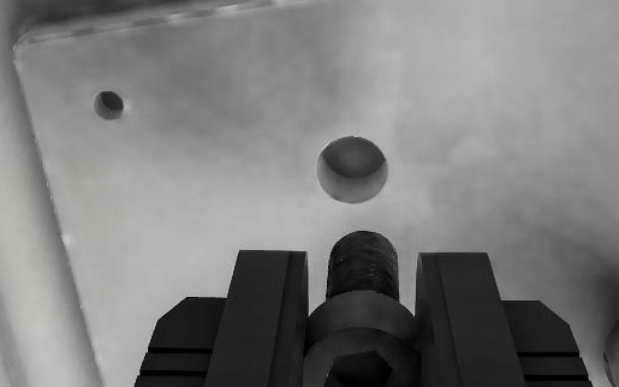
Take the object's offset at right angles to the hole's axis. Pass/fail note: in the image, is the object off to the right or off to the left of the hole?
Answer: Off to the right
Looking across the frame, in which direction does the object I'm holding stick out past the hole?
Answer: To the right.
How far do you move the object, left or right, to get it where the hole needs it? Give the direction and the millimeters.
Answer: 2.5 mm left
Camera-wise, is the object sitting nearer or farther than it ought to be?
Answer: farther
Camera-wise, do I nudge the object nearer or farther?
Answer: nearer
